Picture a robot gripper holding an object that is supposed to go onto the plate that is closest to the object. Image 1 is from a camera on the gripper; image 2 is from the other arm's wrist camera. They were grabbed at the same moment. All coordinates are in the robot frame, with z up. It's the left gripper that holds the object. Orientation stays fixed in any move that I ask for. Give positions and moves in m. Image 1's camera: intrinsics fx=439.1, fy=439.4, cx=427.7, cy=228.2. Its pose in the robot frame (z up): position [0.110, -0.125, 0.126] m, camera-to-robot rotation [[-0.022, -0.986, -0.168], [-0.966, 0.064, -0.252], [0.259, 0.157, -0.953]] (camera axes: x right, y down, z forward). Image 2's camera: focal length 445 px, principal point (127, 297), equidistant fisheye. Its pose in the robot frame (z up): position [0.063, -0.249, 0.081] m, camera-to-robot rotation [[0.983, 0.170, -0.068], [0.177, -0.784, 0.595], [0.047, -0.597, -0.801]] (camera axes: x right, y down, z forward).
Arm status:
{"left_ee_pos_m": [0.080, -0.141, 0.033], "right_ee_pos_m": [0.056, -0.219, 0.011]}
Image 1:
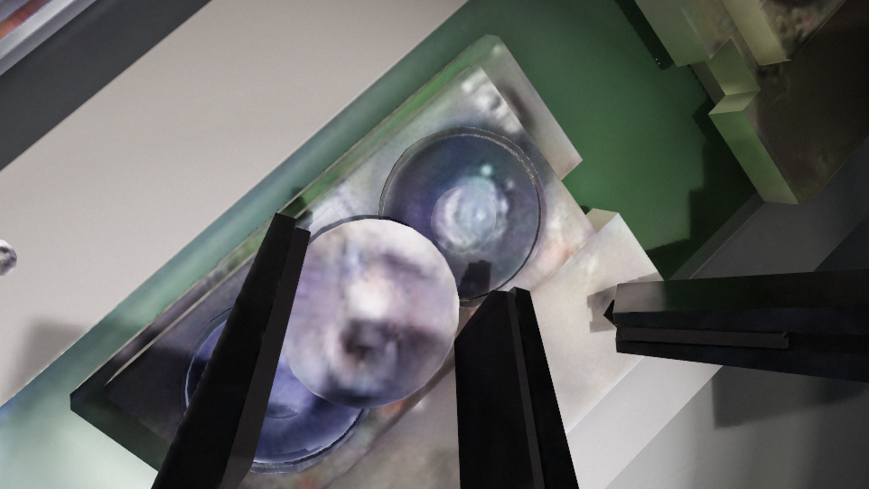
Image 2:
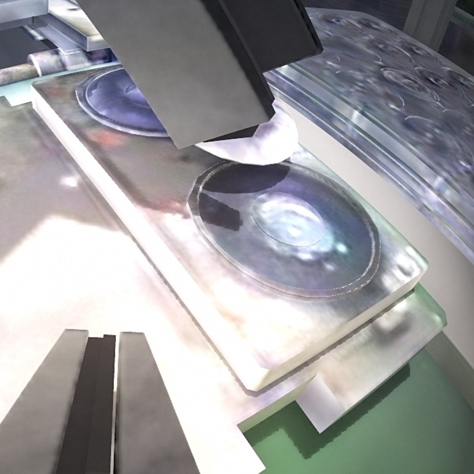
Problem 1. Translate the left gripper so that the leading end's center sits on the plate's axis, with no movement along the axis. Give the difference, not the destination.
[-0.002, -0.003, 0.000]
